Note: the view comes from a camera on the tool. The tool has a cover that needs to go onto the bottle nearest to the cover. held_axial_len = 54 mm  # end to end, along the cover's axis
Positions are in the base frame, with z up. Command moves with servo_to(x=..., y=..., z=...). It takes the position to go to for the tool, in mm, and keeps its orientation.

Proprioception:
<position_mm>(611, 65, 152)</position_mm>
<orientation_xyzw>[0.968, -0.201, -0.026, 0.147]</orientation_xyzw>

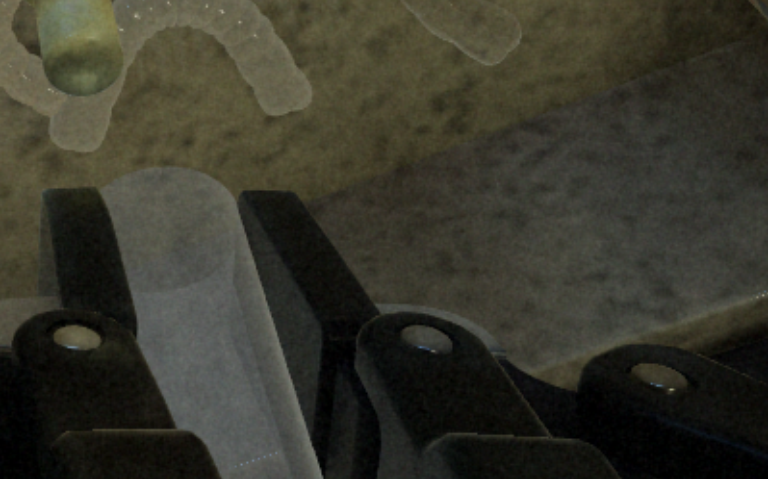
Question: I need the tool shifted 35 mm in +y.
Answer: servo_to(x=611, y=100, z=152)
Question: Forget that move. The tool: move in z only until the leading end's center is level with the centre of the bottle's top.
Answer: servo_to(x=611, y=65, z=121)
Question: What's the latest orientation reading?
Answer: [0.968, -0.201, -0.026, 0.147]
